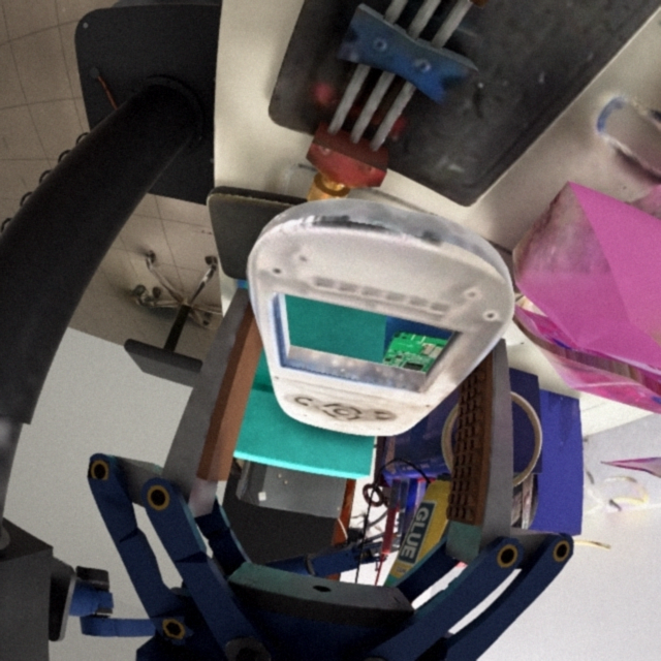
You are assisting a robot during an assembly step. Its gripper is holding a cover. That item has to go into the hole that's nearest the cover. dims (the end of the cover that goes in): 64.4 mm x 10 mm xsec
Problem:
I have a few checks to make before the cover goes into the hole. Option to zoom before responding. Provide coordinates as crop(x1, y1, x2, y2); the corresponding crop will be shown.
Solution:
crop(130, 180, 530, 580)
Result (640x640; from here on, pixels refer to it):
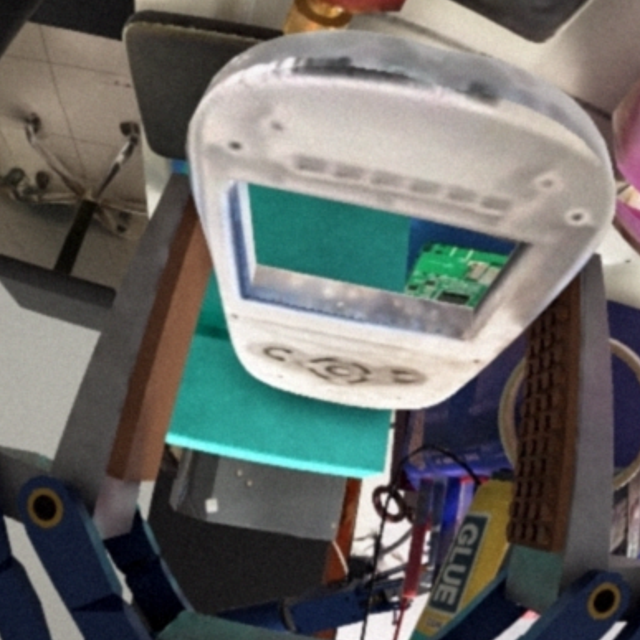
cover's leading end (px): (339,390)
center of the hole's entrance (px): (263,329)
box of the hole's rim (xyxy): [166, 295, 360, 363]
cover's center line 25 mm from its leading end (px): (348,365)
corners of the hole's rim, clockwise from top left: (175,295), (360,328), (355,363), (166,328)
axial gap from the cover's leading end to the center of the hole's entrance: 4 mm
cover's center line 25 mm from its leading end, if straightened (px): (348,373)
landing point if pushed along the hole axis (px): (338,392)
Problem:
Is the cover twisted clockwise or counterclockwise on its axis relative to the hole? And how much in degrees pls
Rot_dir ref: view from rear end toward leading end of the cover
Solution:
2° clockwise
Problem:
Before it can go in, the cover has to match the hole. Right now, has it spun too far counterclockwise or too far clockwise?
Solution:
clockwise
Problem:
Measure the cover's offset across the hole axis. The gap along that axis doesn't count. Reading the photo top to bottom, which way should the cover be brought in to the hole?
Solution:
Toward the top
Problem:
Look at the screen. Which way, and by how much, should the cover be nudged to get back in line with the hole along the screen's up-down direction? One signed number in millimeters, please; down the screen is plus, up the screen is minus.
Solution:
-22 mm
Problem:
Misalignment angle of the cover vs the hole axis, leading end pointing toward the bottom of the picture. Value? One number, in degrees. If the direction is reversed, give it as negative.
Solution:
+6
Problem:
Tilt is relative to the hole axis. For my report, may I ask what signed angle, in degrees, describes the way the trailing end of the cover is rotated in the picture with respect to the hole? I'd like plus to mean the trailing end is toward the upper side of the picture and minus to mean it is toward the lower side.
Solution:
+6°
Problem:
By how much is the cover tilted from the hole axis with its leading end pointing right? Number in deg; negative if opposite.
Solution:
0
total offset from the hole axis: 34 mm
